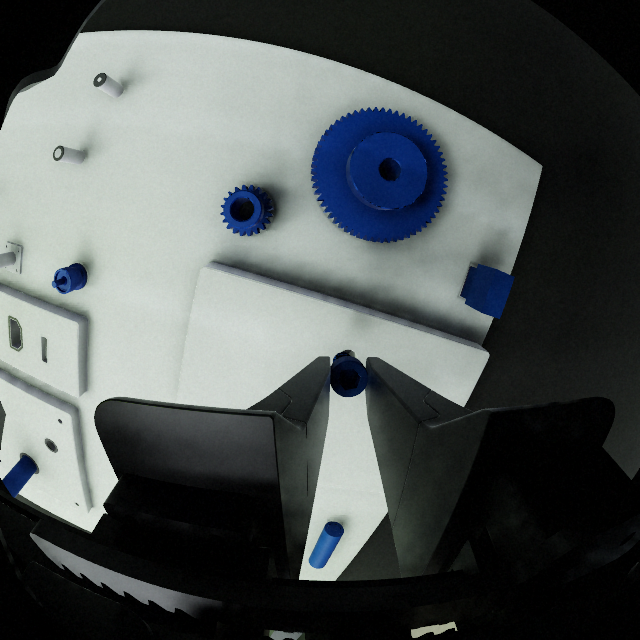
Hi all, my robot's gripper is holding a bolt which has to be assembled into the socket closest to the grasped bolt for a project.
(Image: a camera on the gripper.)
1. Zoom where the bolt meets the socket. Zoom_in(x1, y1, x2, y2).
zoom_in(280, 290, 400, 410)
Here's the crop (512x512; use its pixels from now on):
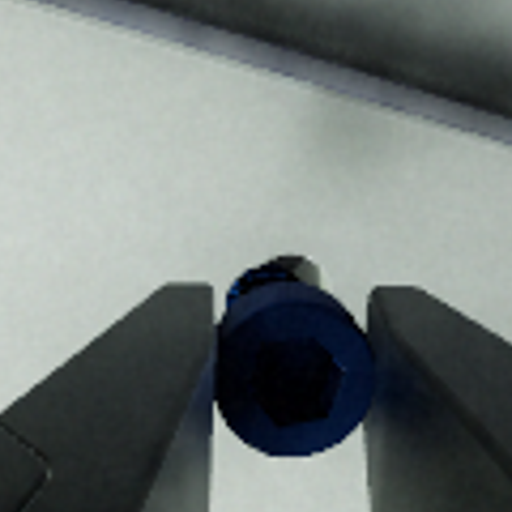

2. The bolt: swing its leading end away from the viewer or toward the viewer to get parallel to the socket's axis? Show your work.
Leading end at [266, 304]
20 mm back along its center line: [285, 355]
If it were straight, that would be at [299, 404]
The difference has a component of 48.2 px toward the viewer
At about 10.5 px/mm, that's 48.2 / 10.5 = 4.6 mm
Its tail end leans asin(4.6 / 20) = 13° that way, so its leading end points away from the viewer
Final answer: toward

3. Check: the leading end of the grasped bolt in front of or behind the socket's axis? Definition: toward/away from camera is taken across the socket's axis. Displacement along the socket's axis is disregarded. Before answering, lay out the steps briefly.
Leading end at [266, 304], socket at [288, 293]
Gap along the axis ≈ 15.8 mm
Pushed straight in, it lands at [245, 243]
Its miss has a component of 61.8 px toward the viewer
Scale that way ≈ 8.42 px/mm
Offset = 61.8 / 8.42 = 7.3 mm
Final answer: in front
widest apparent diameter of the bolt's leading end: 85 px
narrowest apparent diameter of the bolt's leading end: 81 px
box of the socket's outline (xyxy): [247, 255, 328, 330]
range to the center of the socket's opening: 15.1 cm
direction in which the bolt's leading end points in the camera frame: [-0.01, -0.08, 1.00]
